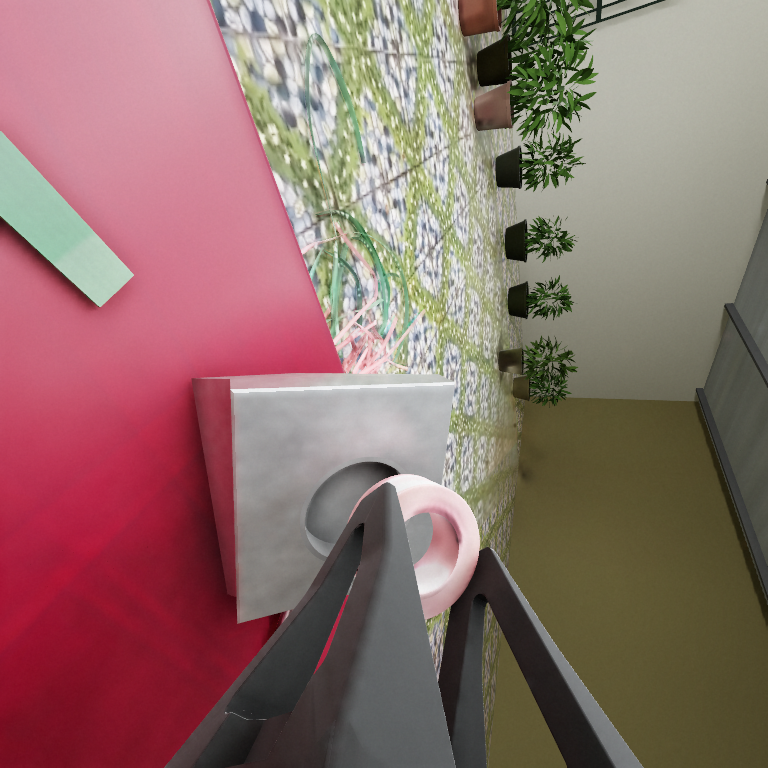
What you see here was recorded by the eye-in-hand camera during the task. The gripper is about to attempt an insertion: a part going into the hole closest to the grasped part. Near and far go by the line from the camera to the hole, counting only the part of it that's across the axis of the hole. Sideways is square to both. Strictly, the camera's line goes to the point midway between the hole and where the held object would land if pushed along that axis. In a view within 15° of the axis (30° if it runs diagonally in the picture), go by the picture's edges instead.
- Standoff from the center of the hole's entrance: 20.8 mm
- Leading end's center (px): (401, 533)
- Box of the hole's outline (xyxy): [305, 461, 410, 560]
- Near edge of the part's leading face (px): (370, 487)
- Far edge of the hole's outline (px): (383, 547)
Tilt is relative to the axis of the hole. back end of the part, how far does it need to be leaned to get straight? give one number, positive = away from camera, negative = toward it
+15°
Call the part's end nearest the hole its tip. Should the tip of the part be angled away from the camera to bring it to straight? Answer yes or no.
no
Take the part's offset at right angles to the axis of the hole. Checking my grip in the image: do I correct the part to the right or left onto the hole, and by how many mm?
Left, 9.1 mm
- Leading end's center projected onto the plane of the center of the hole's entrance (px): (381, 503)
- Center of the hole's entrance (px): (360, 512)
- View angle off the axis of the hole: 39°
